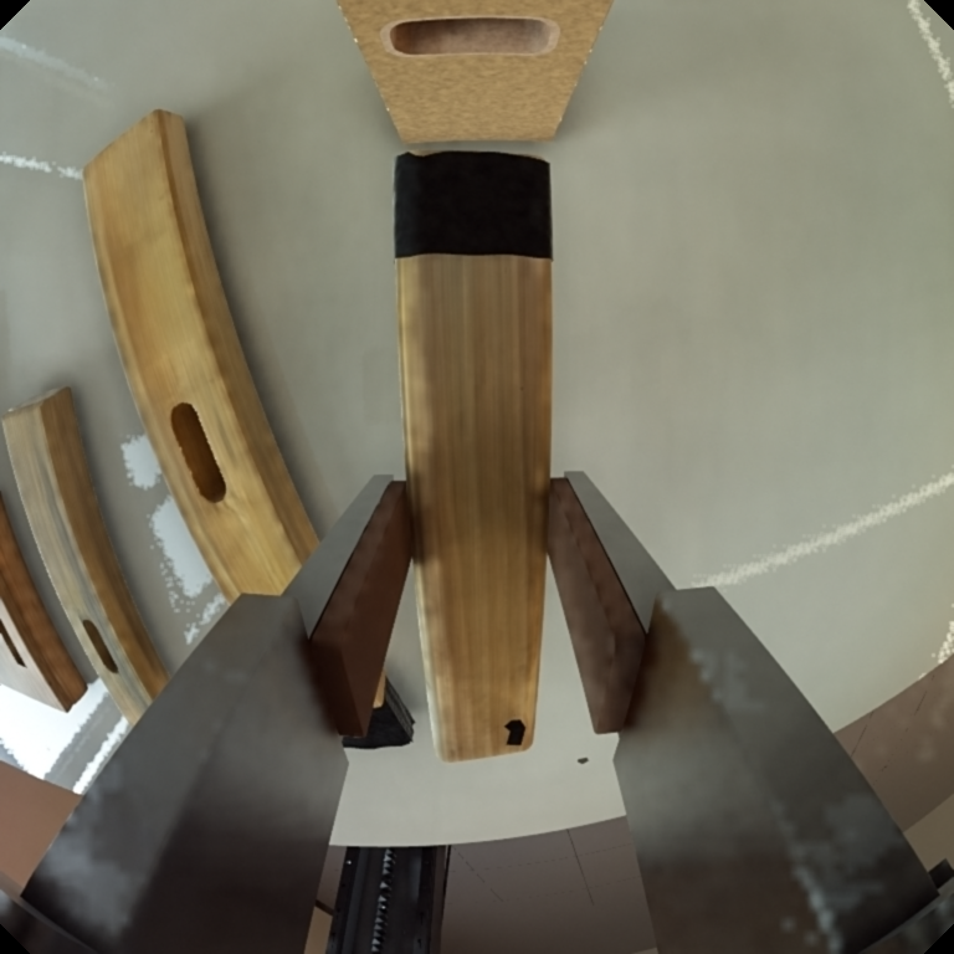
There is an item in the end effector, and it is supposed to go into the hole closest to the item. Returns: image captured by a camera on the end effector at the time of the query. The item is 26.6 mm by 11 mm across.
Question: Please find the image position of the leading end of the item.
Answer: (471, 157)
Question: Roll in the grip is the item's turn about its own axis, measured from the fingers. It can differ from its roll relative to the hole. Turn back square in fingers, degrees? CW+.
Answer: -10.4°
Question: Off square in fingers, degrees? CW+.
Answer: +10.4°
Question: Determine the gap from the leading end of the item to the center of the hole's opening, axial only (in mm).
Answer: 25
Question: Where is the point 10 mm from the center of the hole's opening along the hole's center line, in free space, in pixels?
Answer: (470, 78)
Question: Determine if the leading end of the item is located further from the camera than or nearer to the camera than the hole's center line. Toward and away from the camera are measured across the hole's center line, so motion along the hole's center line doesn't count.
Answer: Further
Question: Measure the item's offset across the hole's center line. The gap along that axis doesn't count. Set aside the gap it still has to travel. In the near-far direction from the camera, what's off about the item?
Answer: It's too far from the camera.
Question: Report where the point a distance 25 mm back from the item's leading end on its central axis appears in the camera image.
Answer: (474, 294)
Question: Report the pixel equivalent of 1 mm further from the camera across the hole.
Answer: 2.9
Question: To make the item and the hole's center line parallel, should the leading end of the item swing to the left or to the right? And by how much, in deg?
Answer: 0.3 degrees right
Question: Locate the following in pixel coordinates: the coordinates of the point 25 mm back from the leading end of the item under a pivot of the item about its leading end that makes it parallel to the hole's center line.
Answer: (473, 294)
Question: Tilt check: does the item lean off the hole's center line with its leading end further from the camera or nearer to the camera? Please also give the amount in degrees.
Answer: 1.0 degrees further
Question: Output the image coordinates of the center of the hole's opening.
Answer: (470, 36)
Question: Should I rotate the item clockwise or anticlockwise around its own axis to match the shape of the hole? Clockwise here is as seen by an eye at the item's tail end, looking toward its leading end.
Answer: Anticlockwise
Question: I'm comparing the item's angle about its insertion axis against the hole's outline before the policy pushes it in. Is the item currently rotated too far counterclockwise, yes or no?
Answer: No.
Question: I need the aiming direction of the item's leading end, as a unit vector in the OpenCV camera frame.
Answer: [-0.02, -0.95, -0.31]
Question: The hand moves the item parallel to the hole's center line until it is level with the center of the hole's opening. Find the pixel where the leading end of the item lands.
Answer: (470, 48)
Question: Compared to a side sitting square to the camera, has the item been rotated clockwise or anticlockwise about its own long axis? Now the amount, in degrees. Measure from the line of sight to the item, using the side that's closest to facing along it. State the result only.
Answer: 9.8 degrees clockwise
